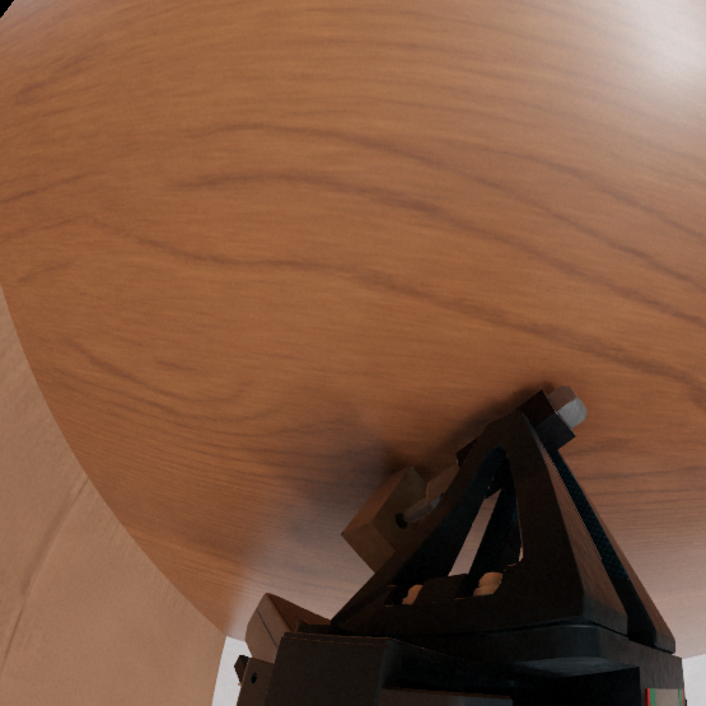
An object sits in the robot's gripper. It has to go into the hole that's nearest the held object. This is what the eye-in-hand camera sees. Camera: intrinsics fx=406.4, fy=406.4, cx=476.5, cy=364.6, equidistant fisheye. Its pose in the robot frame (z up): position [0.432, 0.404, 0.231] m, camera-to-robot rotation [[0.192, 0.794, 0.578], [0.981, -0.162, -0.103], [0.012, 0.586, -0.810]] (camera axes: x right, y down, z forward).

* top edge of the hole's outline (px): (397, 512)

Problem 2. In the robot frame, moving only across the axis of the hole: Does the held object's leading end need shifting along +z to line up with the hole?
no
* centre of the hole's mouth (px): (401, 520)
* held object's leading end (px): (405, 519)

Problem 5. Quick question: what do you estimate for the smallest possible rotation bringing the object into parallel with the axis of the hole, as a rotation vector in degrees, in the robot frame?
[11, 5, -1]
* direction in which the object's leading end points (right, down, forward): [-0.77, 0.61, 0.18]
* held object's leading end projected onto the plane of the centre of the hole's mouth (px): (399, 522)
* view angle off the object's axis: 59°

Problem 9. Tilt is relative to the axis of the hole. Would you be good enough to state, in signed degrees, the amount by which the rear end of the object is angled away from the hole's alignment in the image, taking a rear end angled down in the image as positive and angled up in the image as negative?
-9°

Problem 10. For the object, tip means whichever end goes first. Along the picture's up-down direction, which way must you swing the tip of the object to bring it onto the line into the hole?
Upward

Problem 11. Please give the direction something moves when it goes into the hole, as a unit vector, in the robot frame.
[0.43, -0.90, 0.00]

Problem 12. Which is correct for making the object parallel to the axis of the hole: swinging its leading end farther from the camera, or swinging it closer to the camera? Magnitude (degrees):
farther, 7°
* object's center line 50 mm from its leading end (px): (511, 447)

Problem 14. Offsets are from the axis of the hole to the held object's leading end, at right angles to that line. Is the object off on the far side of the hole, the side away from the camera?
No
